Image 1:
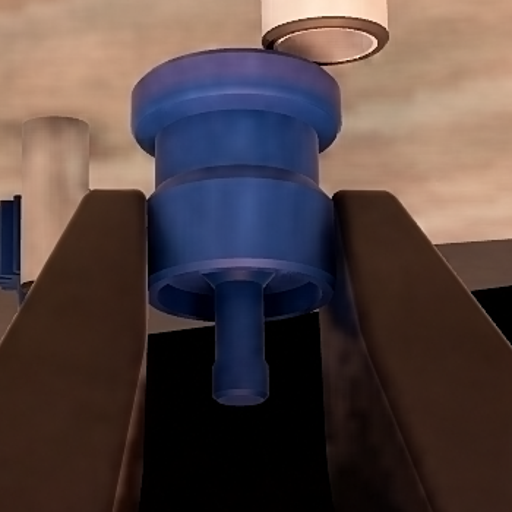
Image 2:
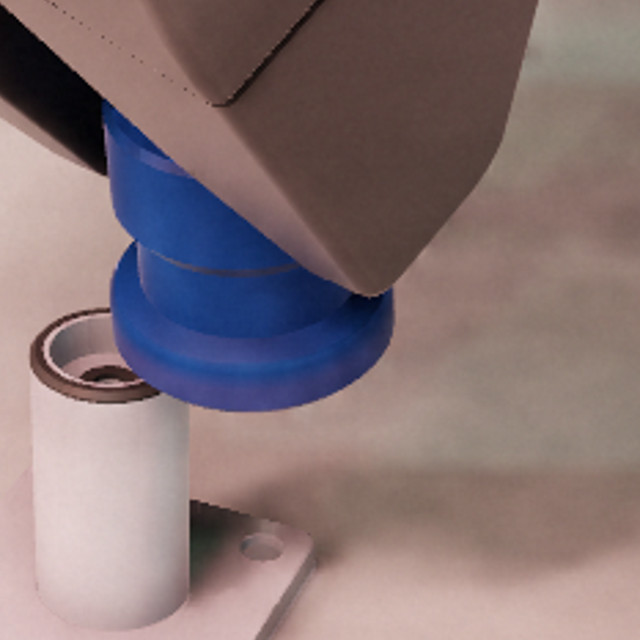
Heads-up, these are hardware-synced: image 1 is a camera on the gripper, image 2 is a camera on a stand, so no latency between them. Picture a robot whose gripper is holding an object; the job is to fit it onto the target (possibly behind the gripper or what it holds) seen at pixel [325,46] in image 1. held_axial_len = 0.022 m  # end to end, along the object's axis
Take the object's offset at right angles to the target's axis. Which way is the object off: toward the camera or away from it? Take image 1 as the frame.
Away from the camera, 4.1 mm.
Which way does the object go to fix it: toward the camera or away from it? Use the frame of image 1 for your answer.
Toward the camera, 4.1 mm.
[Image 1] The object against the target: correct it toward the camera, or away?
toward the camera
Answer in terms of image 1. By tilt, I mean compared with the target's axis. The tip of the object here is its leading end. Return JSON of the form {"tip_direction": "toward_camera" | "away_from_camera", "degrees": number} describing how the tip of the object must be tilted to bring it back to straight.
{"tip_direction": "toward_camera", "degrees": 6.5}
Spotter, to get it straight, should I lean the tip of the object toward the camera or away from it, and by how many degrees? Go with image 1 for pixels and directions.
Toward the camera, 6.5°
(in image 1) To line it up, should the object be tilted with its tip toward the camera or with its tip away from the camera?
Tilt it 6.5° with its tip toward the camera.
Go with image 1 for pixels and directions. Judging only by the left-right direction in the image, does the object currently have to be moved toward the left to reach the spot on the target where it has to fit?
No
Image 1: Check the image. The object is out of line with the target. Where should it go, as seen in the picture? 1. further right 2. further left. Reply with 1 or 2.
1
